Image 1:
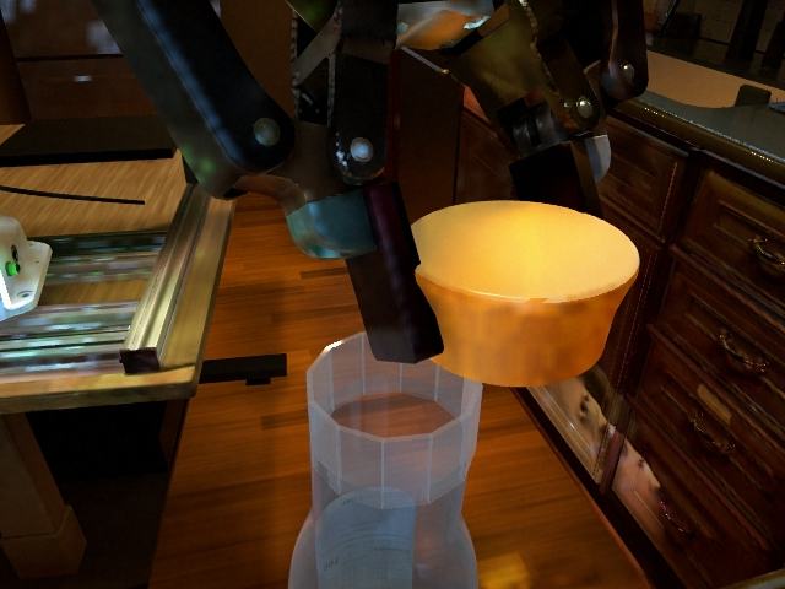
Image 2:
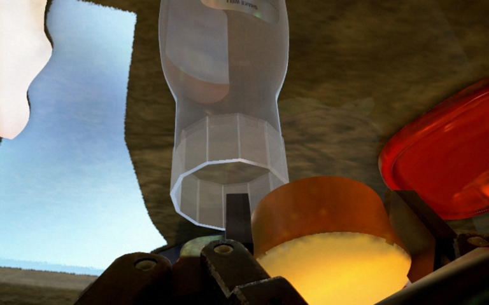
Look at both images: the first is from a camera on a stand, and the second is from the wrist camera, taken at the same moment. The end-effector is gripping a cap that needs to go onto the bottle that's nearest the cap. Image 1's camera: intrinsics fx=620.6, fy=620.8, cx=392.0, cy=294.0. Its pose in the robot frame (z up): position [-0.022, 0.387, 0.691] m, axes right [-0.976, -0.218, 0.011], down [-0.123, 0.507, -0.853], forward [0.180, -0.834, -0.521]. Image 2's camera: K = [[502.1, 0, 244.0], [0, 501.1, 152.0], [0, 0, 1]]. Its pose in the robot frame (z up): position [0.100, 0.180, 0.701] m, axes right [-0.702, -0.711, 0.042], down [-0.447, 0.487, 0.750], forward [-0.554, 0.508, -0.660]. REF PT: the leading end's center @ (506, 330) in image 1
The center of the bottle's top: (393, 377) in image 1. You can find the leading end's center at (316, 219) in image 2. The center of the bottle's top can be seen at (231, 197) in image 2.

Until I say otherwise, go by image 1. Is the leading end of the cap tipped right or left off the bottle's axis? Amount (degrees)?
2° right

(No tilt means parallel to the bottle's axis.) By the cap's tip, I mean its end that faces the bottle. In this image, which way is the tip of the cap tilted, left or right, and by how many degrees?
Right, 2 degrees

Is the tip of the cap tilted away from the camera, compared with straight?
No

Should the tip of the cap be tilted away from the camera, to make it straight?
Yes

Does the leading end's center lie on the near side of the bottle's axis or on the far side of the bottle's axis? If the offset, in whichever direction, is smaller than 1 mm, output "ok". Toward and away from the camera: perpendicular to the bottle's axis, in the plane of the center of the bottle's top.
far side

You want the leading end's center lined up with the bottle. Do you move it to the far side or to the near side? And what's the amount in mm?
14 mm to the near side

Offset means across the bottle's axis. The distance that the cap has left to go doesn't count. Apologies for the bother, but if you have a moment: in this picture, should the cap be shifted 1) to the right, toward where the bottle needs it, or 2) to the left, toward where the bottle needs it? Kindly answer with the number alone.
2

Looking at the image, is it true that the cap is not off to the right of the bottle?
No
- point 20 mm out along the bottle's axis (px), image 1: (394, 305)
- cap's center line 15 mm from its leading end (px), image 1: (511, 275)
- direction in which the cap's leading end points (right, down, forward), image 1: [0.02, 0.87, 0.49]
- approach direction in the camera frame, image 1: [-0.01, 0.85, 0.52]
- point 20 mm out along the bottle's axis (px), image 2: (233, 248)
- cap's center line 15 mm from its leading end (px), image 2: (323, 256)
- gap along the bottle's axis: 6 mm
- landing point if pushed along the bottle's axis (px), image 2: (314, 204)
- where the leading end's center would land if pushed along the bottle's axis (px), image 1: (504, 351)

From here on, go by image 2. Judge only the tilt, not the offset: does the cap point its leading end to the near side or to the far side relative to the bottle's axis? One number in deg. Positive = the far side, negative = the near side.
3

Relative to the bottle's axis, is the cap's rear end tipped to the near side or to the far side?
near side
